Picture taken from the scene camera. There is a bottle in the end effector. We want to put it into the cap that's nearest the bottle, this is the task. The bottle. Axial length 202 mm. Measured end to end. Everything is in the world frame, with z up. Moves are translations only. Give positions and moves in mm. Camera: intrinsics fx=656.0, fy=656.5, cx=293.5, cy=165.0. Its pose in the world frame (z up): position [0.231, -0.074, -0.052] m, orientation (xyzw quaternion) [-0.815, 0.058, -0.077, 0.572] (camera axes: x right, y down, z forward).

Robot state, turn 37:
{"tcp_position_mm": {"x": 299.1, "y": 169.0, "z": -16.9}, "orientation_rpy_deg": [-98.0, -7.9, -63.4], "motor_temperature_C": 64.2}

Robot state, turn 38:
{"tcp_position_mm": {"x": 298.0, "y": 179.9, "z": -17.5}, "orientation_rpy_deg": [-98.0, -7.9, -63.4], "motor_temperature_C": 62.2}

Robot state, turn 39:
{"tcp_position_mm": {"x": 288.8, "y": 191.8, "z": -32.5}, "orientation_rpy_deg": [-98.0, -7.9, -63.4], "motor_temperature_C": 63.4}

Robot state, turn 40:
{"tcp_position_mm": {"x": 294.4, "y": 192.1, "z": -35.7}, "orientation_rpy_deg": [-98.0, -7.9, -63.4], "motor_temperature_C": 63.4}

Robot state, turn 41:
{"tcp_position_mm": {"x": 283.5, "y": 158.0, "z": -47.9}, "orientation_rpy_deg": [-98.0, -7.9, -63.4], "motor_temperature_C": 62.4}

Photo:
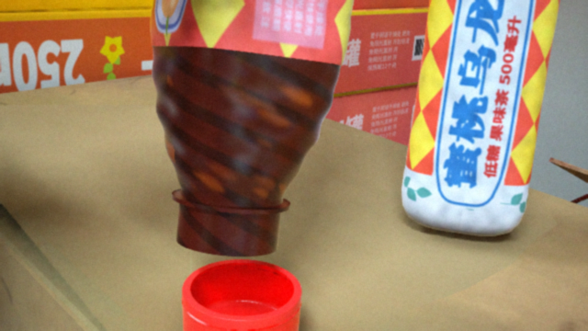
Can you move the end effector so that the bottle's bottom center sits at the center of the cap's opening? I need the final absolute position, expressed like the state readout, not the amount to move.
{"x": 288.3, "y": 151.5, "z": -61.3}
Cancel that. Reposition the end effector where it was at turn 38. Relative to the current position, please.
{"x": 14.5, "y": 21.9, "z": 30.4}
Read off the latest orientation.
[-98.0, -7.9, -63.4]
